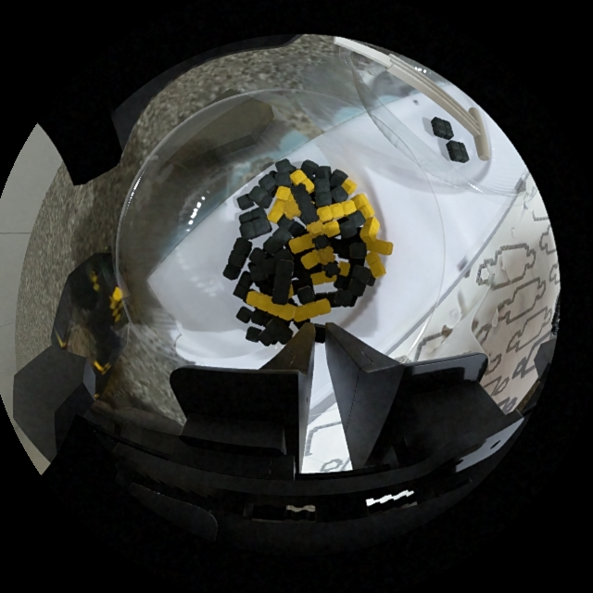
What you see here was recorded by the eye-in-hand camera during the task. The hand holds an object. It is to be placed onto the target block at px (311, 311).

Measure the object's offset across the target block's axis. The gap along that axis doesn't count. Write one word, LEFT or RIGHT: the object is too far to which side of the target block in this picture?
RIGHT

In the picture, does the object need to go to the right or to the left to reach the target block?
It needs to go to the left.

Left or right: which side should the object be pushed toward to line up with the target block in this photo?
left

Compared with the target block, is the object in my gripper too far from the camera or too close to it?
It's too far from the camera.

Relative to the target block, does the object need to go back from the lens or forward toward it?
Forward toward the lens, 10.5 mm.

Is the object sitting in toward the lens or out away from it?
out
